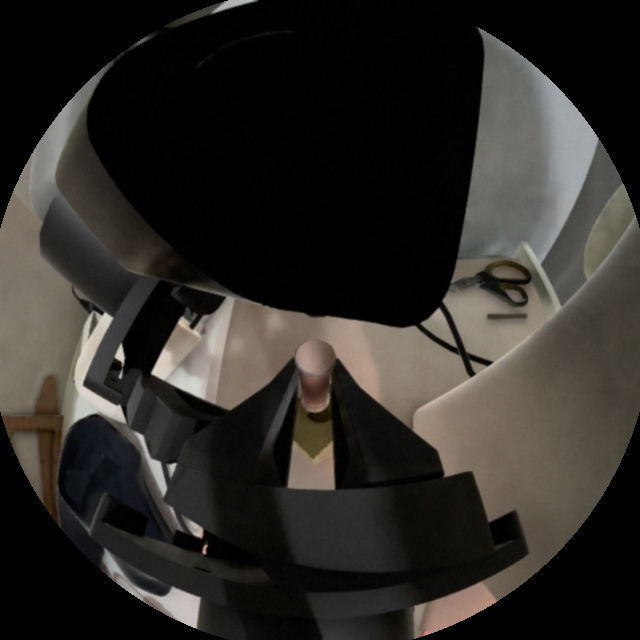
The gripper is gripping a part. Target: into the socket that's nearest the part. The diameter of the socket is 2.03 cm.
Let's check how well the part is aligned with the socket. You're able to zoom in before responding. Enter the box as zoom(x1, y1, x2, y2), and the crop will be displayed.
zoom(240, 340, 360, 460)
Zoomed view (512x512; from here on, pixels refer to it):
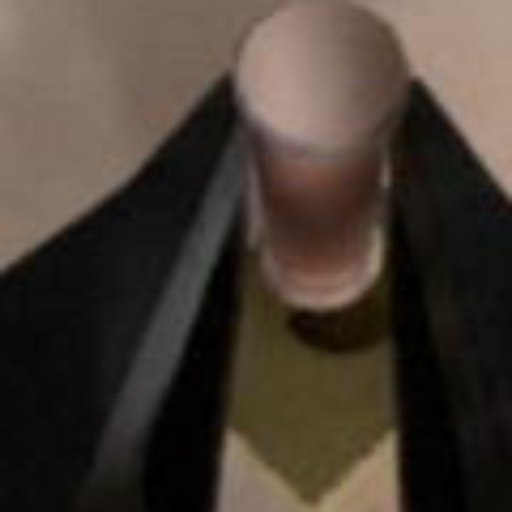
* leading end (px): [319, 252]
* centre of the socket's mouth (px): [341, 293]
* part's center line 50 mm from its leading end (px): [321, 81]
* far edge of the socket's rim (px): [341, 233]
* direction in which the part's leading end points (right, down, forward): [-0.02, 0.65, 0.76]
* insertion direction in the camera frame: [-0.01, 0.65, 0.76]
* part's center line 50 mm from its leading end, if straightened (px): [314, 80]
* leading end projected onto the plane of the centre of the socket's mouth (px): [319, 277]
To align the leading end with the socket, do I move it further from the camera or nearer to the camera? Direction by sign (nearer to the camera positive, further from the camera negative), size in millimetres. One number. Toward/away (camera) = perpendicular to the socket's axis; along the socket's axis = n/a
2.6
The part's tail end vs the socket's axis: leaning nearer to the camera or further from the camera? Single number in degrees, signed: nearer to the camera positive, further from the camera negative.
0
